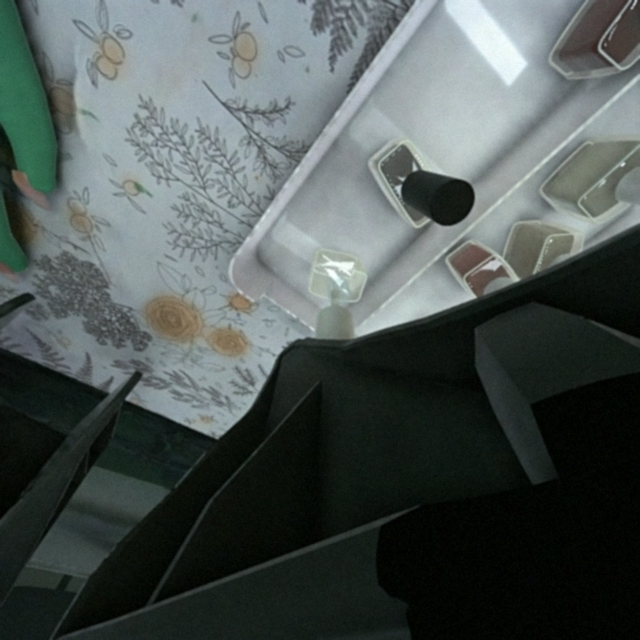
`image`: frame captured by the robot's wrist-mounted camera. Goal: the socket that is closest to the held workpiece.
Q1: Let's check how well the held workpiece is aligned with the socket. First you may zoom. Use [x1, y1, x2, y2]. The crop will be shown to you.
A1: [290, 240, 390, 340]
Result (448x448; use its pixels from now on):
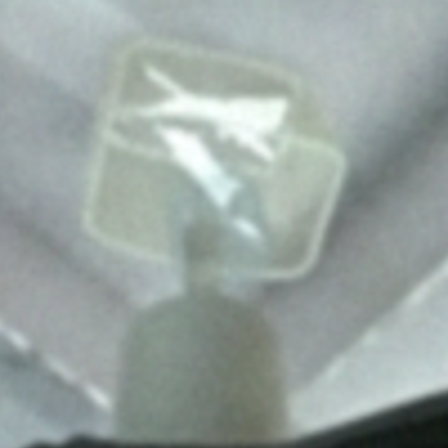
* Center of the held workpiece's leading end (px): (203,224)
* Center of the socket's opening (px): (221,257)
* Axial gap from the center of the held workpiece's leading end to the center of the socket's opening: 3 mm
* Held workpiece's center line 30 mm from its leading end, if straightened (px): (219,374)
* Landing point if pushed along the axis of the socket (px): (202,212)
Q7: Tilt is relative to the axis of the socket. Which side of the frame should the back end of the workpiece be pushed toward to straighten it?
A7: Right
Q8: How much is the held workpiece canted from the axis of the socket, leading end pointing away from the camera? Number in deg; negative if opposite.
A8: -1
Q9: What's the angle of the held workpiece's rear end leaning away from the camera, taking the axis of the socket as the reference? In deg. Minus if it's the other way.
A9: 1
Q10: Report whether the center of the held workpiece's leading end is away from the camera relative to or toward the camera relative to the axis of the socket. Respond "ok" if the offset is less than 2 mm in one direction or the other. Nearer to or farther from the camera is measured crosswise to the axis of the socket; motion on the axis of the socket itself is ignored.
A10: Toward
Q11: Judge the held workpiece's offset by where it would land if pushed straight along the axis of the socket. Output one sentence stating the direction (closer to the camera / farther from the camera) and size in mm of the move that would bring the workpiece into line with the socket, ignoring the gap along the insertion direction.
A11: Move it 6 mm farther from the camera.
